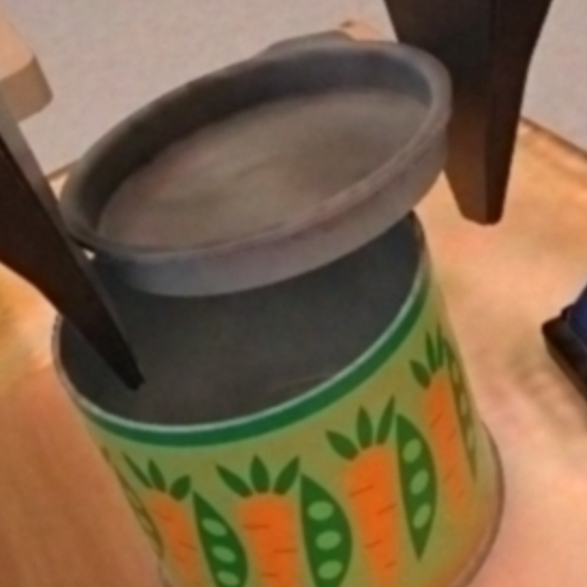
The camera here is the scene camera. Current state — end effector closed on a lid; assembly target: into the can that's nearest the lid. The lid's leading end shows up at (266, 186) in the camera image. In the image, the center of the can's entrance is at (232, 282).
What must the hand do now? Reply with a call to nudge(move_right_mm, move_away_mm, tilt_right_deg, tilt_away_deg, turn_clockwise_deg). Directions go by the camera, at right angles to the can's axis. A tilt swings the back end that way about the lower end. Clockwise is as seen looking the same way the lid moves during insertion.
nudge(-11.0, -6.1, 0, -6, 0)
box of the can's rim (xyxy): [60, 169, 417, 425]
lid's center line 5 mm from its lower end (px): (256, 160)
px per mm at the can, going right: 6.1
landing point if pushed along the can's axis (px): (286, 237)
